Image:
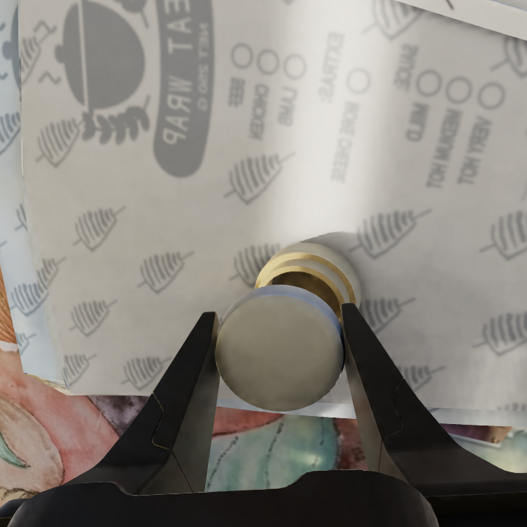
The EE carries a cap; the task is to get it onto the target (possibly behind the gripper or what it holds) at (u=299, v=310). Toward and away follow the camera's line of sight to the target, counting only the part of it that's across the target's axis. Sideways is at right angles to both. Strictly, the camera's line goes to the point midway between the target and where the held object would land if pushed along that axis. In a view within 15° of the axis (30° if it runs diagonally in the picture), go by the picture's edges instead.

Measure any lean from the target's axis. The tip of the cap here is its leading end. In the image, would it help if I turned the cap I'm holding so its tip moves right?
Yes
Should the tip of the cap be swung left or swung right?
It should be swung right.
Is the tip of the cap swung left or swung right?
It's swung left.
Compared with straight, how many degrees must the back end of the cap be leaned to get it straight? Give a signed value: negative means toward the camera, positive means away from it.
+10°
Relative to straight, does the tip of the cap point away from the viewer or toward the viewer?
away
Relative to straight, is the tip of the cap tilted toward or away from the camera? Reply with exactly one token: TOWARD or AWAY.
AWAY
